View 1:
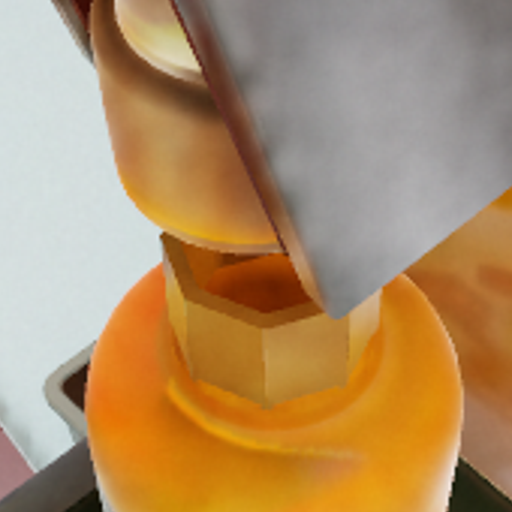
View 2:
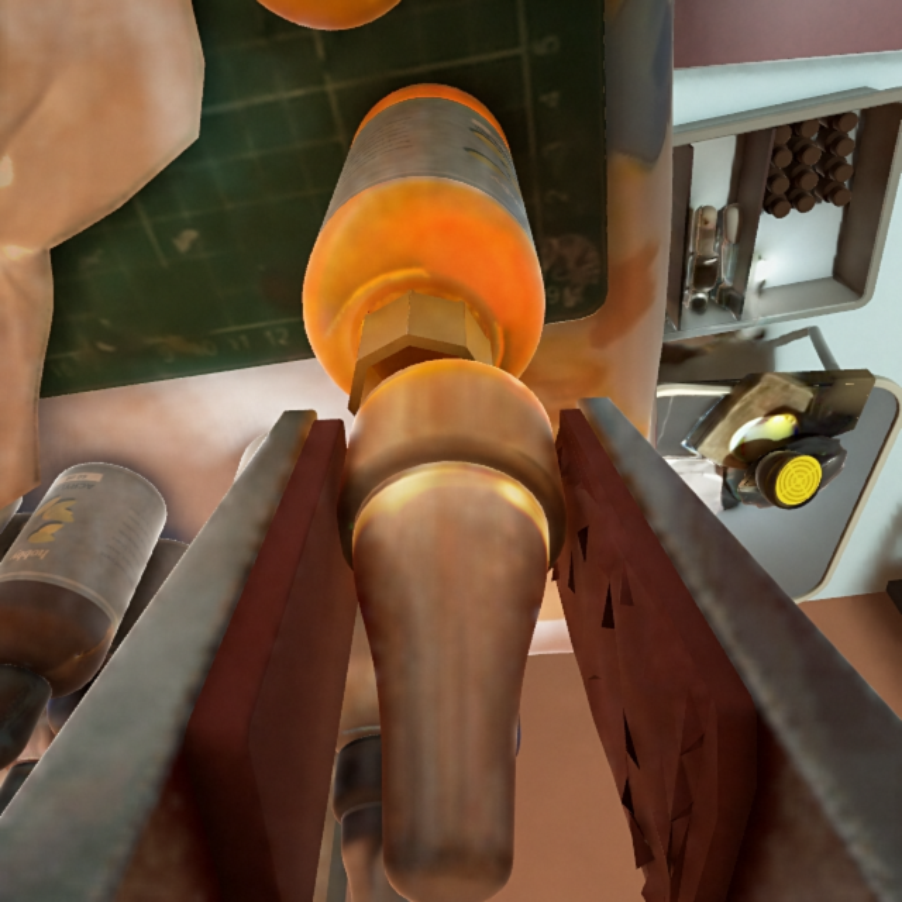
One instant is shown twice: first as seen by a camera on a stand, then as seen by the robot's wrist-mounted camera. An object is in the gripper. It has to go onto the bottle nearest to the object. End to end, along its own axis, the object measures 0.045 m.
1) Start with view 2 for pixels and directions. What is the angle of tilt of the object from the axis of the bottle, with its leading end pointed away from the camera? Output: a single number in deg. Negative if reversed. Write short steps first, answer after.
Leading end at (451, 447)
30 mm back along its center line: (450, 673)
If it were straight, that would be at (454, 689)
The difference has a component of 15.8 px towards the camera
At about 7.12 px/mm, that's 15.8 / 7.12 = 2.2 mm
Its back end leans asin(2.2 / 30) = 4° that way, so its leading end points away from the camera
Answer: +4
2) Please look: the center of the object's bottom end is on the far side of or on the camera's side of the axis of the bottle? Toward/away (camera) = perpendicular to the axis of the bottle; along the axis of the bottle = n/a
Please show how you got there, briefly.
View 2: leading end at (451, 447), bottle at (420, 399)
View 1: leading end at (261, 139), bottle at (271, 239)
Let g be the gap along the axis, d the offset away from view 2's camera, and s the offset to the right in view 2
s ≈ 3.7 mm
In view 2 it looks 5.3 mm out along the axis: 0.58 g + 0.82 d - 0.03 s = 5.3
In view 1 it looks -0.7 mm across the axis (right is positive): 0.86 d - 0.52 s = -0.7
Solving: g = 7.3 mm, d = 1.4 mm
Answer: Far side
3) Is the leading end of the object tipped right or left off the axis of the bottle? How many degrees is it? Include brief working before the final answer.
Leading end at (451, 447)
30 mm back along its center line: (450, 673)
If it were straight, that would be at (454, 689)
The difference has a component of 5.3 px left
At about 12.9 px/mm, that's 5.3 / 12.9 = 0.4 mm
Its back end leans asin(0.4 / 30) = 1° that way, so its leading end points right
Answer: 1 degree right
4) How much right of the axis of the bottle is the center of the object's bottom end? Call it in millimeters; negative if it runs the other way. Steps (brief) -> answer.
Leading end at (451, 447), bottle at (420, 399)
Gap along the axis ≈ 7.3 mm
Pushed straight on, it lands at (451, 409)
Its miss has a component of 30.7 px right
Scale that way ≈ 8.3 px/mm
Offset = 30.7 / 8.3 = 3.7 mm
Answer: +3.7
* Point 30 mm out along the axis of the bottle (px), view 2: (411, 602)
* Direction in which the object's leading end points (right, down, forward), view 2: [0.00, -0.58, 0.82]
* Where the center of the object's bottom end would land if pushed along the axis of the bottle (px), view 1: (262, 203)
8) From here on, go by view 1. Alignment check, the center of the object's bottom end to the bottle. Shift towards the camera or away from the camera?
Towards
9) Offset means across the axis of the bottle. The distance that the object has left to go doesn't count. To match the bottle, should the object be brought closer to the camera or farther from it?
Closer
